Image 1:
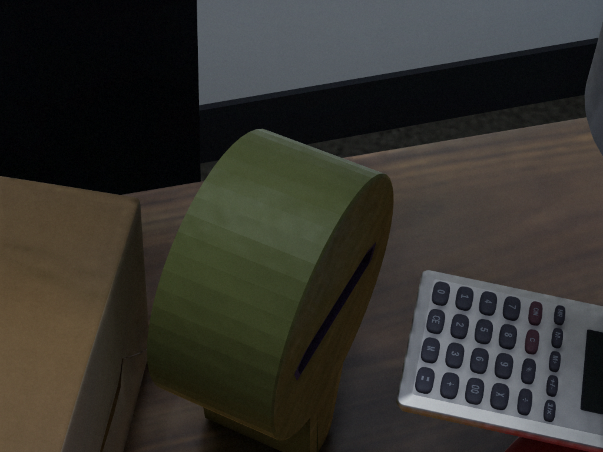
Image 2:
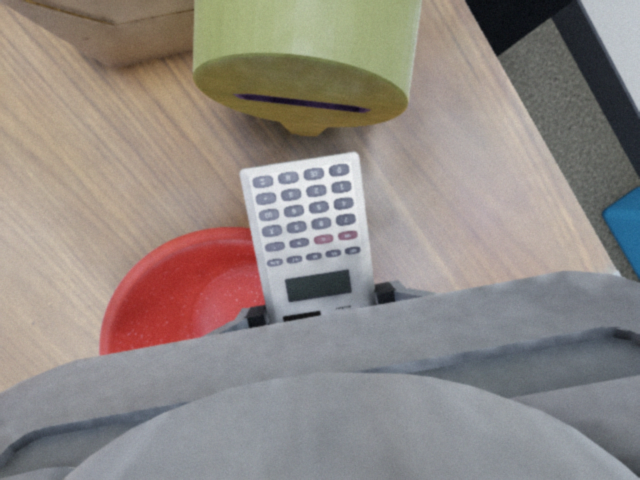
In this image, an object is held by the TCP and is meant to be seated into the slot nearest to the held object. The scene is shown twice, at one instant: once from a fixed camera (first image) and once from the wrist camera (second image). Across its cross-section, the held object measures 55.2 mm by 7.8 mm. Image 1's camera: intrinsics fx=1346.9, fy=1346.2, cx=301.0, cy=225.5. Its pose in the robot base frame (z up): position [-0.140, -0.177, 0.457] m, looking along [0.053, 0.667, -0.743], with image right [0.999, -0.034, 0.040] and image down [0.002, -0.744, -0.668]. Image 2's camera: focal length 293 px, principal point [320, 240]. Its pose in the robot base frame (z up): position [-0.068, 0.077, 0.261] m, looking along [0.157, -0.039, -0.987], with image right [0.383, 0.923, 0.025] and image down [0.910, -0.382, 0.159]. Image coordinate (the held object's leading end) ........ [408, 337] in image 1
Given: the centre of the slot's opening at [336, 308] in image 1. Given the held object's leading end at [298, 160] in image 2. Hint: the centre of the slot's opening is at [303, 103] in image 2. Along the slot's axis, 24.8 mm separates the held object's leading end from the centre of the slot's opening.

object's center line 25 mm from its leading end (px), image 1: [487, 353]
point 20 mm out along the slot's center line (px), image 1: [394, 331]
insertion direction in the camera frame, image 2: [0.09, -0.98, -0.16]
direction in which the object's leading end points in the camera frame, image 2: [-0.15, -0.97, -0.19]
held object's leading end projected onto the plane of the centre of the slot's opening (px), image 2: [303, 103]
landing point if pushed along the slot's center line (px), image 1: [336, 308]
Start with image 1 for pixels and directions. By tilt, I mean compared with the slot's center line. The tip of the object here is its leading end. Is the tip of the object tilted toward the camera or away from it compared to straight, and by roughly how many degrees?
Toward the camera, 10°
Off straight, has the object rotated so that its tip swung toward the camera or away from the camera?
Toward the camera
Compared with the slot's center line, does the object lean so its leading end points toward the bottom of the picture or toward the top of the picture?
down
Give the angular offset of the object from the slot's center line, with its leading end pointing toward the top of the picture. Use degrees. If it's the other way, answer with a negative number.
-10
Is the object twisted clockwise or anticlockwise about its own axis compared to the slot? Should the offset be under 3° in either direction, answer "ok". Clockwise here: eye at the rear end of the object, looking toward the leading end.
ok
